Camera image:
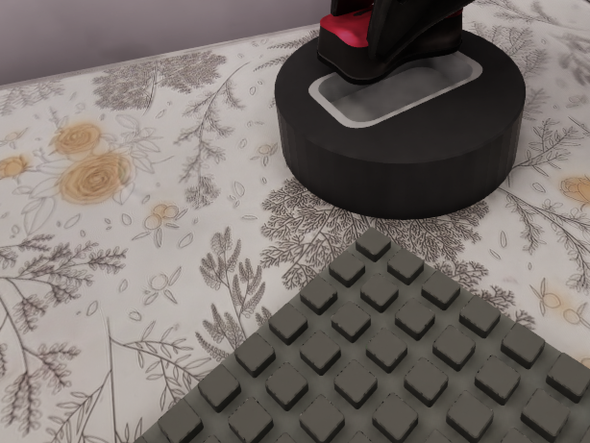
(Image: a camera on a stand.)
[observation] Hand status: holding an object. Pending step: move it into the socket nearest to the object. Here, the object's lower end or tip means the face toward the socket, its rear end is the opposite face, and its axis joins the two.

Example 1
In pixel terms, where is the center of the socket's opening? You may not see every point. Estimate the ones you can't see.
(395, 78)

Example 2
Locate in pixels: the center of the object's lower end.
(389, 50)

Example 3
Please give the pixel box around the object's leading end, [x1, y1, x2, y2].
[316, 21, 460, 86]

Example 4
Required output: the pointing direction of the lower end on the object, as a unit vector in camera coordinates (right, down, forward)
[0.01, 0.83, 0.56]

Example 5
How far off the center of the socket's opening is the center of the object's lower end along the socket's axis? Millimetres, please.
8.6 mm

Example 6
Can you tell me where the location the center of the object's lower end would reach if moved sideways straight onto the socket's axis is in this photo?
(395, 65)

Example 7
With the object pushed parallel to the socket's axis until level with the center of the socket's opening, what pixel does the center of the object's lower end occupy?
(389, 64)

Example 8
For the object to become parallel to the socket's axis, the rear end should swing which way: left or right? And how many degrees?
4.9 degrees left

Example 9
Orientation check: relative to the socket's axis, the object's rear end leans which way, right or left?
right

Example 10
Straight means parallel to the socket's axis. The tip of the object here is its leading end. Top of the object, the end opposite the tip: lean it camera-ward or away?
Camera-ward

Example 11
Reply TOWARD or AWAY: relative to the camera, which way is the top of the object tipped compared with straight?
AWAY

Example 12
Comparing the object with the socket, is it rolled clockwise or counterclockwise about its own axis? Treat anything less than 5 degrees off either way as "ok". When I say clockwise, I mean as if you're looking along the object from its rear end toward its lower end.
ok

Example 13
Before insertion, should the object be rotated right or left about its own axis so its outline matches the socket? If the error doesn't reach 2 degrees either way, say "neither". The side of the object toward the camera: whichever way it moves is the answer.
left

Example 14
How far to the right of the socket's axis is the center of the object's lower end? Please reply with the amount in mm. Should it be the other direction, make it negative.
-3.0

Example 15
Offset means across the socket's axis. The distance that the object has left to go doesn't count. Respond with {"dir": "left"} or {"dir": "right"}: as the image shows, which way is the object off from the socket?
{"dir": "left"}

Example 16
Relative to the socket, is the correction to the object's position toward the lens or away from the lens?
Toward the lens

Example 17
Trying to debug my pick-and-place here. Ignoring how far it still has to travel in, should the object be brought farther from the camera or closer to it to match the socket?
Closer
